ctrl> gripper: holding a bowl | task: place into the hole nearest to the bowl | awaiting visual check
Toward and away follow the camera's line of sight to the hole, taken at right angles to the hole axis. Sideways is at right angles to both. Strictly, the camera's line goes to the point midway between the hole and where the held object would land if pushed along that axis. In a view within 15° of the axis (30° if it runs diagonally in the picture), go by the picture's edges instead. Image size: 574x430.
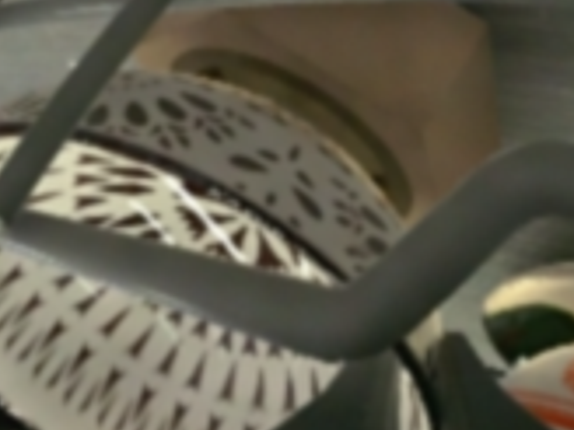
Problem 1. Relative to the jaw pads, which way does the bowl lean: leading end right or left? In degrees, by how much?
14 degrees right
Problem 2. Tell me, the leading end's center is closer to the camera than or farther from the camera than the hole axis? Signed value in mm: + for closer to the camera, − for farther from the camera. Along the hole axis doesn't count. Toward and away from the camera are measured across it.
0.4
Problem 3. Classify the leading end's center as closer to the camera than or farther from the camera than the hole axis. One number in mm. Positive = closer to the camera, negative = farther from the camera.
0.4
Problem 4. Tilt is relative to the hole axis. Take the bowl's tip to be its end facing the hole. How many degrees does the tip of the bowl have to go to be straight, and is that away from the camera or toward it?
23°, toward the camera
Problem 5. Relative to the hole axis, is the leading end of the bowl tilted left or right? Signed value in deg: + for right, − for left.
-1
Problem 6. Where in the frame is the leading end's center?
(262, 176)
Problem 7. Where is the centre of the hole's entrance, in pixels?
(286, 144)
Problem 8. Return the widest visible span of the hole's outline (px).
230
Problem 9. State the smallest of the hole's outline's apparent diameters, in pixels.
92
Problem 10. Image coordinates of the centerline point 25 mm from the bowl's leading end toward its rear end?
(217, 249)
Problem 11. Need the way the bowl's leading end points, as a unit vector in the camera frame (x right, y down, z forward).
[0.26, -0.76, 0.60]
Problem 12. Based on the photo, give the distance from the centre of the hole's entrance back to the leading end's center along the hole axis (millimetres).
10.0
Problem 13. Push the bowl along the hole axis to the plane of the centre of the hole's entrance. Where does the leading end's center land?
(284, 142)
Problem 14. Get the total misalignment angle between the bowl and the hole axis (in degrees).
23
